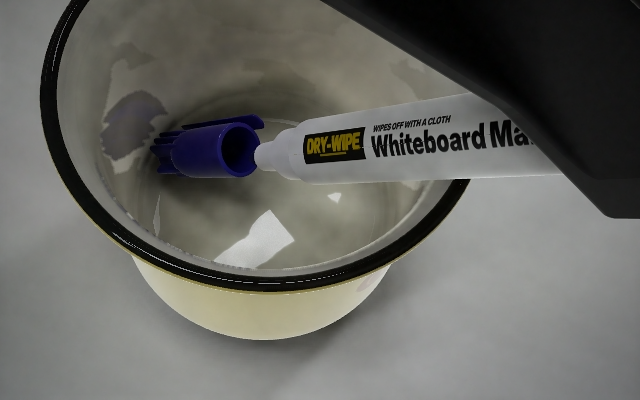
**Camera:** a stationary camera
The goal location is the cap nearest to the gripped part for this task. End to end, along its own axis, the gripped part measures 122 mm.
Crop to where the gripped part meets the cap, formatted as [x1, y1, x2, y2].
[150, 90, 360, 300]
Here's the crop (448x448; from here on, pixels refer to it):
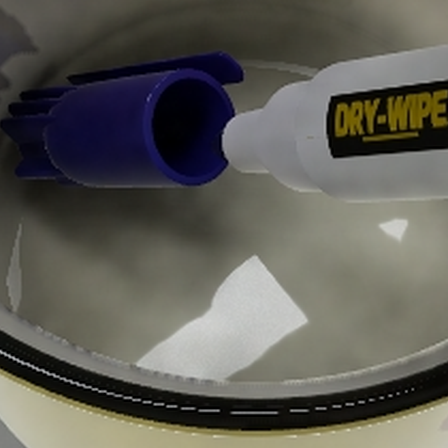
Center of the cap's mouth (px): [192, 127]
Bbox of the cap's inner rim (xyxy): [152, 78, 231, 177]
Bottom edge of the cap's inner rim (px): [196, 177]
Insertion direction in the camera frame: [-0.70, -0.01, 0.72]
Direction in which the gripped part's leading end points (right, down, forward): [-0.61, 0.00, 0.80]
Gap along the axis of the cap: 11.5 mm
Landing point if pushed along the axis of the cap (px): [160, 149]
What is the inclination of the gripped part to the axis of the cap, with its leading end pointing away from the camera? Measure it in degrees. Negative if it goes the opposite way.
7
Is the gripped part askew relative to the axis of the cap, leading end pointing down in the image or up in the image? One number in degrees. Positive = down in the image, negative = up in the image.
1
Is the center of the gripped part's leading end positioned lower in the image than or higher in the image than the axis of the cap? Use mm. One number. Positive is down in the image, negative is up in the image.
2.6
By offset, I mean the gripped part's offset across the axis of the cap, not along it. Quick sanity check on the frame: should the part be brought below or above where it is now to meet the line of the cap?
Above
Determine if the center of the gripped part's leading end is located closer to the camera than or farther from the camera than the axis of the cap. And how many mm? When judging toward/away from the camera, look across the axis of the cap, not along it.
Closer, 5.5 mm
